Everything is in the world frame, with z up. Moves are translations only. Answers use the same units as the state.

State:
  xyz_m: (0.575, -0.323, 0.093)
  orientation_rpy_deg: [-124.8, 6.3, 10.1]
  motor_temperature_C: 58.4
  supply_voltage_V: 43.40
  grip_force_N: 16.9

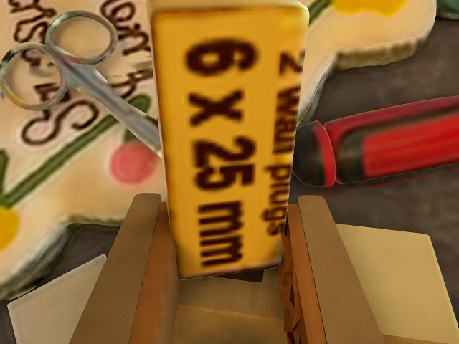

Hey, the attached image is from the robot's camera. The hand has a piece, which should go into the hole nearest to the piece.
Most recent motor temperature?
58.4 C
